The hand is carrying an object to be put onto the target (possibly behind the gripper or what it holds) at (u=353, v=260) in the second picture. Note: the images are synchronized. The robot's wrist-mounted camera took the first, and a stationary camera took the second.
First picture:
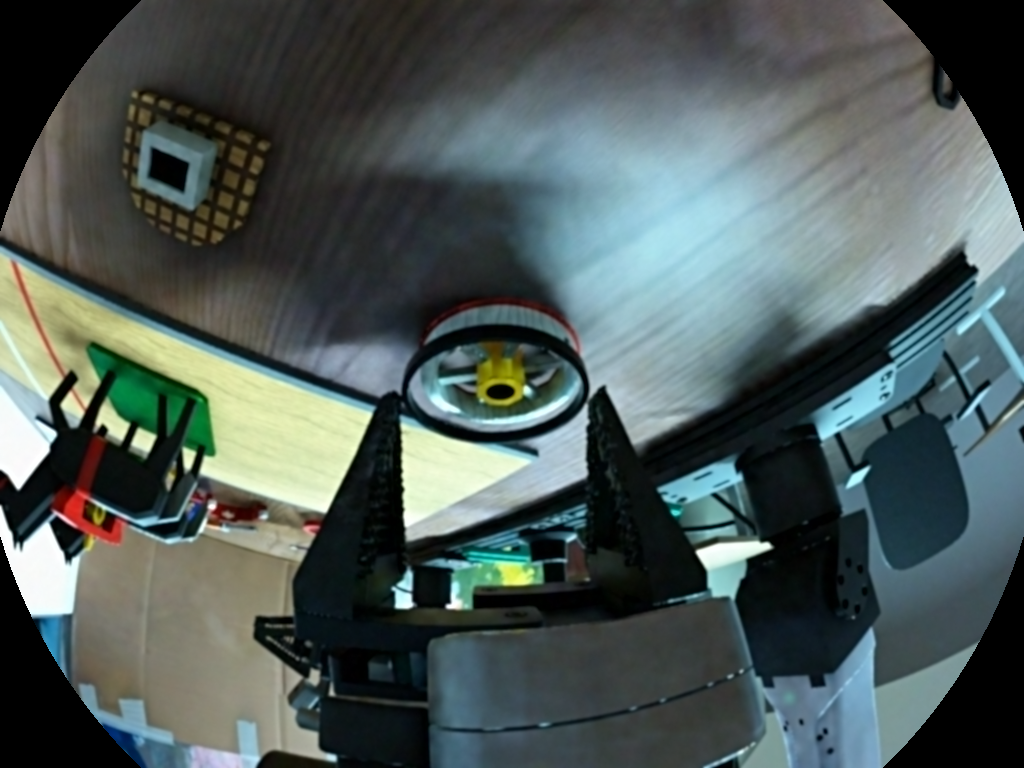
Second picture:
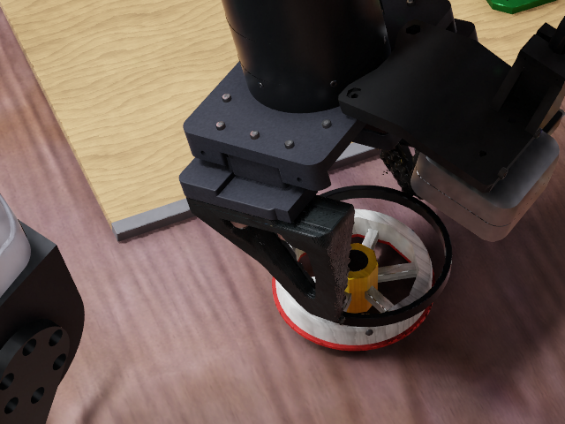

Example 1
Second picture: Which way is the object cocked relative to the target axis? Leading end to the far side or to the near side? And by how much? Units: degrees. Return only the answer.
0.5° to the far side

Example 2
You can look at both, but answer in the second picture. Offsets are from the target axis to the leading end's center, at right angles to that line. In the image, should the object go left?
Yes

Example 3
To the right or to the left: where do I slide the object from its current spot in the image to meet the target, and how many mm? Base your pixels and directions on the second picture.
To the left, 4.8 mm
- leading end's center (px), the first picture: [495, 389]
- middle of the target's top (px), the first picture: [500, 392]
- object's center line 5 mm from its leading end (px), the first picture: [495, 400]
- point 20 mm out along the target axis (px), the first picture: [502, 436]
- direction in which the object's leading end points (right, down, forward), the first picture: [-0.05, -0.81, 0.59]
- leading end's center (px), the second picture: [365, 258]
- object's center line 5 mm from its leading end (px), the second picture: [365, 251]
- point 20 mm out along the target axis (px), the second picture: [354, 229]
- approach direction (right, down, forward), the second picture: [0.01, 0.65, 0.76]
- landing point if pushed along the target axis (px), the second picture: [365, 261]
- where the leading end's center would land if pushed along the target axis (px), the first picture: [495, 386]
